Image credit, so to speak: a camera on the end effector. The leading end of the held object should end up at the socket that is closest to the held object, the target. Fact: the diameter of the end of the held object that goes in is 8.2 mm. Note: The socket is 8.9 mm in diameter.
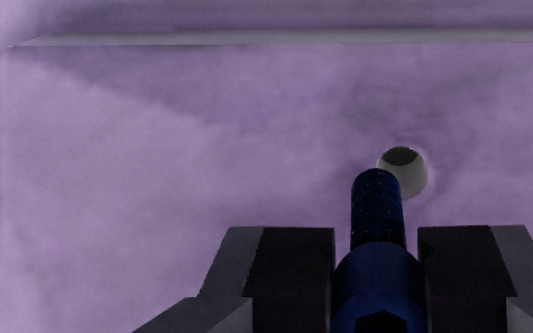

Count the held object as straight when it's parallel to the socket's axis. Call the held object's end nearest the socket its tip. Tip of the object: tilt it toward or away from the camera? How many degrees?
Away, 10.2°

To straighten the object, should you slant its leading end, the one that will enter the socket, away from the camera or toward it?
away

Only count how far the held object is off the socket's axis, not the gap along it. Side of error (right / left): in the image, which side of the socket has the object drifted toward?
Left

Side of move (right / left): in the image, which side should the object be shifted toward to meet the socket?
Right

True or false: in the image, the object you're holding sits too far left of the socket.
True
